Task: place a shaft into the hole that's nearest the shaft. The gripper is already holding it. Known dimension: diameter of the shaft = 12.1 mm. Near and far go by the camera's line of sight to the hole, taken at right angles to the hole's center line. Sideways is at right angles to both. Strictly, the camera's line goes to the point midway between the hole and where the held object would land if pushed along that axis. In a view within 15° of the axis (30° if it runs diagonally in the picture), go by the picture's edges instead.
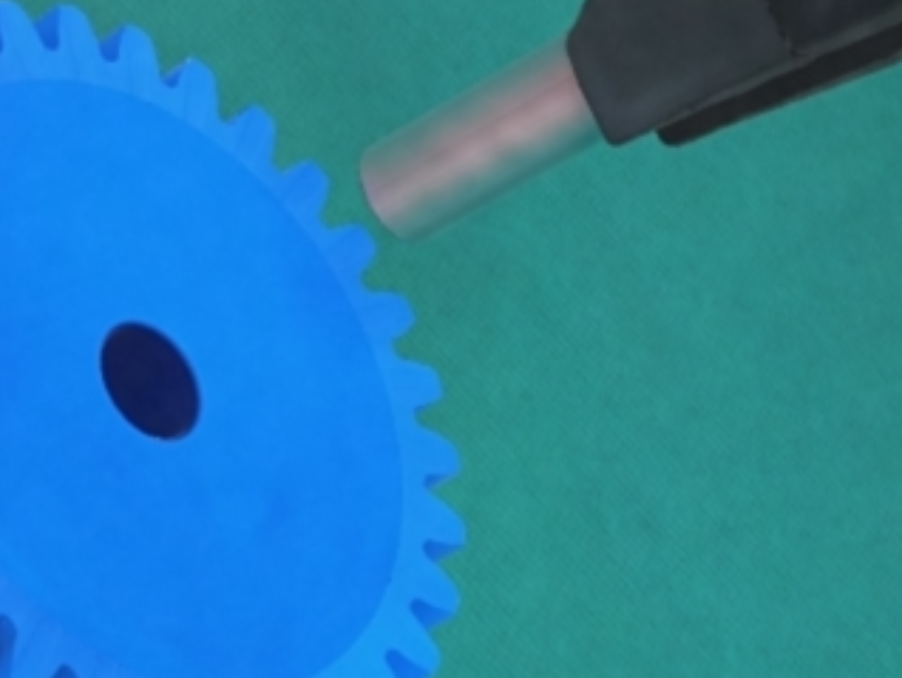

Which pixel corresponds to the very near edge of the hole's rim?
(116, 403)
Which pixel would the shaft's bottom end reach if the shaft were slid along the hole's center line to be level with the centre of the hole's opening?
(149, 353)
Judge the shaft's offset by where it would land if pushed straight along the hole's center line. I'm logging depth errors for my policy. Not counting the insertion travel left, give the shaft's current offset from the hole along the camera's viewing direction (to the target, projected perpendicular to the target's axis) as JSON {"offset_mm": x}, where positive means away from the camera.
{"offset_mm": 2}
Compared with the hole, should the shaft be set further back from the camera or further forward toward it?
Further forward
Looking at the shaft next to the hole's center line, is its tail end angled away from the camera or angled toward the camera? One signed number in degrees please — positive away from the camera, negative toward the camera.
9
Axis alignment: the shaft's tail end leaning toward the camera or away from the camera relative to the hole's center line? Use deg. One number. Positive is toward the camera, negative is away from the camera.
-9
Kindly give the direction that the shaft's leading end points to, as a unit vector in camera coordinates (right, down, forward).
[-0.75, 0.42, 0.51]
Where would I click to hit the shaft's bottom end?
(393, 196)
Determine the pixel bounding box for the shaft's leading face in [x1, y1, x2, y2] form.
[356, 146, 429, 247]
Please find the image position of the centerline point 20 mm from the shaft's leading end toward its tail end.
(535, 114)
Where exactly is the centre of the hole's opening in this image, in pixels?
(151, 380)
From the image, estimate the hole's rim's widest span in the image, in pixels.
122 px
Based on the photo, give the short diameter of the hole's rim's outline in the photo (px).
81 px
